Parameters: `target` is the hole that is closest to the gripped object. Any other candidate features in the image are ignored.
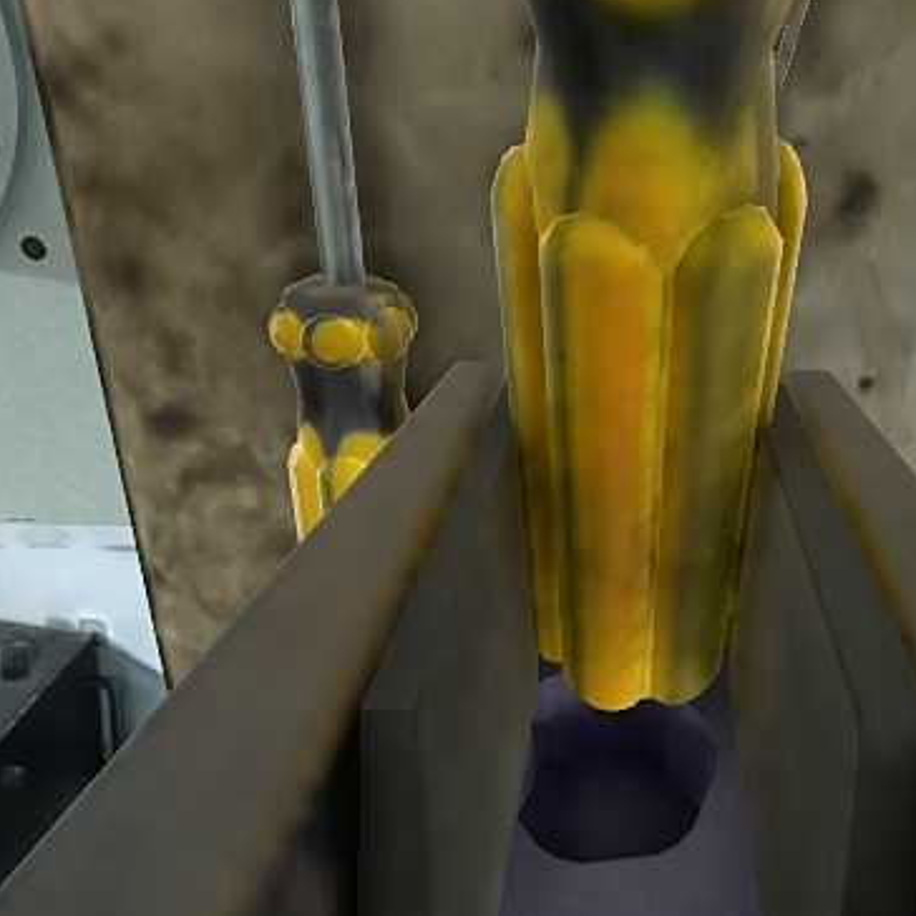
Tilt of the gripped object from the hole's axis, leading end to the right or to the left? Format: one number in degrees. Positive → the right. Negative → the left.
-1
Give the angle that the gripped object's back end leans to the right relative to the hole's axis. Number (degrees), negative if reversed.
1
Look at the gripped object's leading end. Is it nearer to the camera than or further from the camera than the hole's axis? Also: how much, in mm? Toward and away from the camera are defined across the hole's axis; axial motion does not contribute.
further, 10.4 mm
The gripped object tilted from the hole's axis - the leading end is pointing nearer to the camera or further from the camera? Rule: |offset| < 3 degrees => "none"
none
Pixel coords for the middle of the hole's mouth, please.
(606, 758)
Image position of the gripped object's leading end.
(634, 642)
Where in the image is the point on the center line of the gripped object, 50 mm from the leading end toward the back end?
(651, 141)
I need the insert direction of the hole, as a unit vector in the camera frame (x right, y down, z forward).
[-0.03, 0.64, 0.77]
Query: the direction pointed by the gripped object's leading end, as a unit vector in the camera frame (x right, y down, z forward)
[-0.04, 0.64, 0.77]
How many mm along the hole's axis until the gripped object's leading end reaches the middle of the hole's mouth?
2.8 mm
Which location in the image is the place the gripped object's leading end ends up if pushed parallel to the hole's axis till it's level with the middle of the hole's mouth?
(634, 659)
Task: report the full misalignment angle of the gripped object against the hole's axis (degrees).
1 degree
